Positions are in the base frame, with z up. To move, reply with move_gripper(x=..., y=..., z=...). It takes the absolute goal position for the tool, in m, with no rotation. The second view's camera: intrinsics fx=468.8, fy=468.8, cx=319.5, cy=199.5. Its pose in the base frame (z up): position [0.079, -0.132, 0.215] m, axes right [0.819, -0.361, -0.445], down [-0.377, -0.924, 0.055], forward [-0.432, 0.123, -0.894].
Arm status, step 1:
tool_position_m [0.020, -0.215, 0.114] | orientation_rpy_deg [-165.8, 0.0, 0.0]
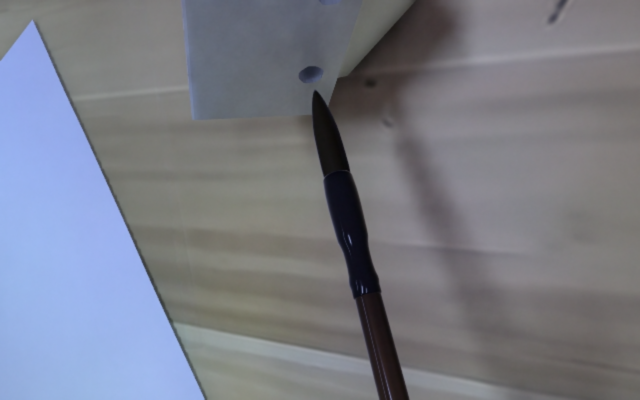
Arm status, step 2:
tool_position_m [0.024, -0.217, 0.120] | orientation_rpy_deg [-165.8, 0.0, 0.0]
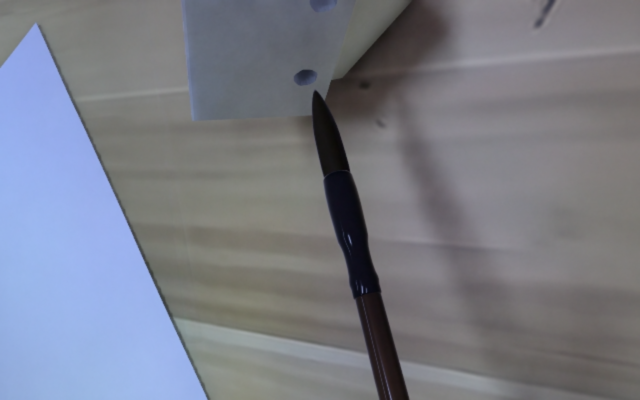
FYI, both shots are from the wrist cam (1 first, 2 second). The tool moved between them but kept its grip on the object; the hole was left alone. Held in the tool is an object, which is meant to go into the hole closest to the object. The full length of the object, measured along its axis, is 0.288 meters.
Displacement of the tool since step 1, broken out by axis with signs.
[0.004, -0.002, 0.006]
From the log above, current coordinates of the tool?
[0.024, -0.217, 0.120]
